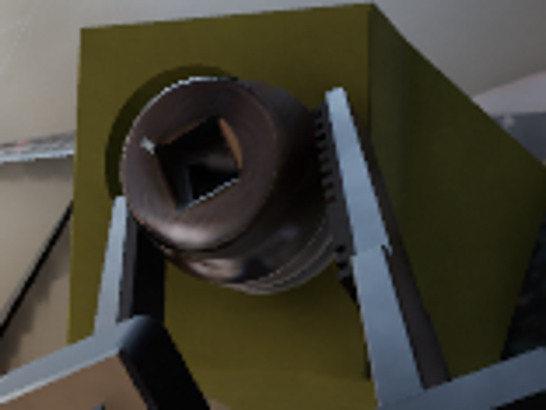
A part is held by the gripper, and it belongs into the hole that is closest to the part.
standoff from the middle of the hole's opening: 2.5 mm
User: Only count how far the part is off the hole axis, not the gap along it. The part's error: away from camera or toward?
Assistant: Toward the camera.
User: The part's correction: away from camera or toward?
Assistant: Away from the camera.
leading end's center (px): [266, 198]
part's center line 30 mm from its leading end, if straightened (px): [216, 184]
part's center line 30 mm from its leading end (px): [213, 171]
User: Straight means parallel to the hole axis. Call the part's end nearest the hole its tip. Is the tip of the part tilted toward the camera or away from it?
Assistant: toward
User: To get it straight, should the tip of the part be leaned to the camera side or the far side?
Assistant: Lean it 3° to the far side.
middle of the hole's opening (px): [188, 158]
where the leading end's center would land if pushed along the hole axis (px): [269, 199]
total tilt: 5 degrees
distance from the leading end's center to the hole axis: 22.8 mm
